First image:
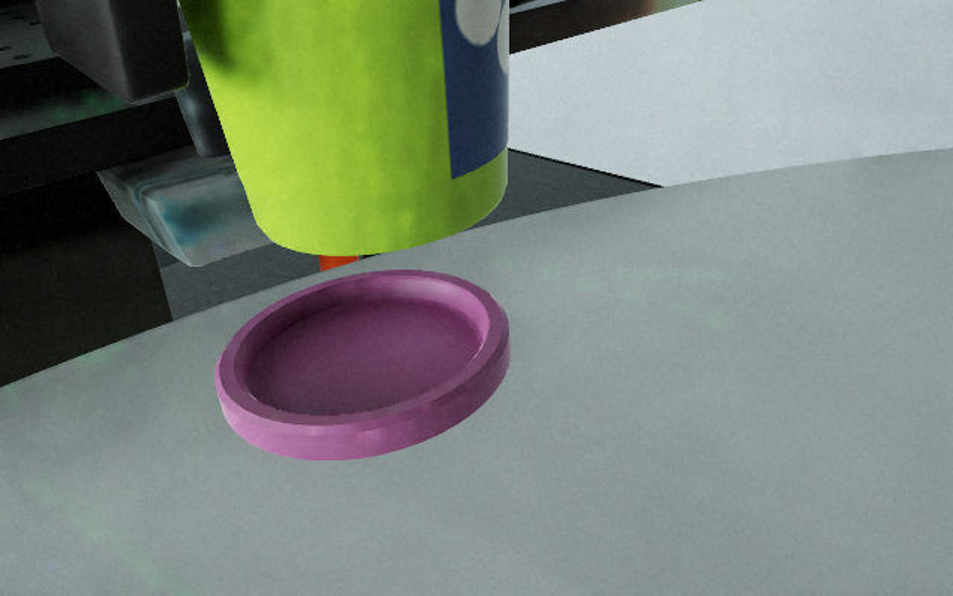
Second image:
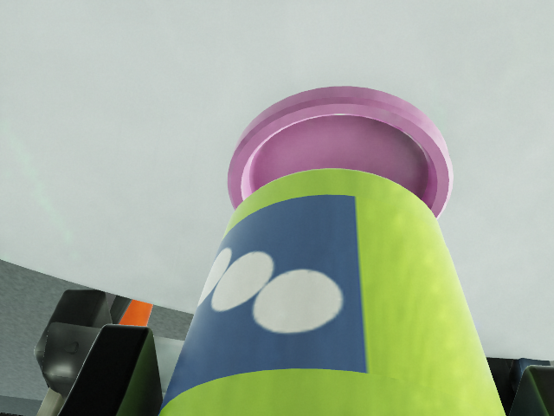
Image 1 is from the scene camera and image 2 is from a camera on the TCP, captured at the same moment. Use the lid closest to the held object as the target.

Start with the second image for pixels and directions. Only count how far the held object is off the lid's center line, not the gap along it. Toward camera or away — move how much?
10.5 mm away from the camera.
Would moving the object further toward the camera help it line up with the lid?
No
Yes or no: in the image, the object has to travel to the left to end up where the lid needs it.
No
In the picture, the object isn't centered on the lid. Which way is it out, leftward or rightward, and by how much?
Leftward, 0.7 mm
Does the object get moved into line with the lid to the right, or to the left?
right
